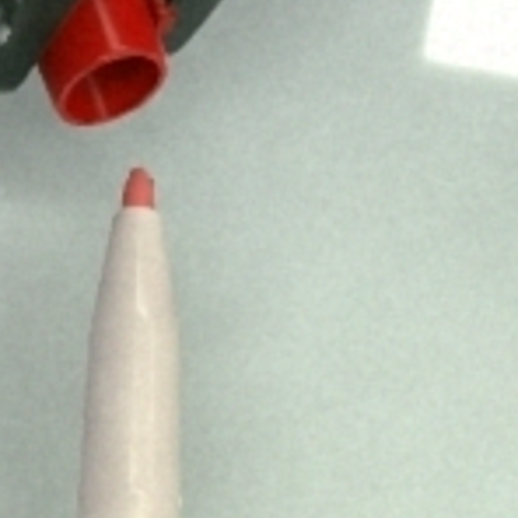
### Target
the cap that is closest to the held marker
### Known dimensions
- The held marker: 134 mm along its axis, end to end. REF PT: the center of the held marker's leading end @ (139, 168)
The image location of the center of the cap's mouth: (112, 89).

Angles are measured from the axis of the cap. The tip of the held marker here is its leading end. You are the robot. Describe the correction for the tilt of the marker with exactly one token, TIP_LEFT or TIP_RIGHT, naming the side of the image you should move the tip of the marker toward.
TIP_LEFT

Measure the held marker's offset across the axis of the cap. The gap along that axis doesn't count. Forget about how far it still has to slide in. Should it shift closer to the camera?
Yes

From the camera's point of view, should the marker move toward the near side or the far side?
Toward the near side.

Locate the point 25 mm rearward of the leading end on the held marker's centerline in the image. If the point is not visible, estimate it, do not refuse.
(130, 449)

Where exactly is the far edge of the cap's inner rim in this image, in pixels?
(121, 113)

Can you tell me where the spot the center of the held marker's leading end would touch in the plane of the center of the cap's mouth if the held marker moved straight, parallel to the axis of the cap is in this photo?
(117, 111)
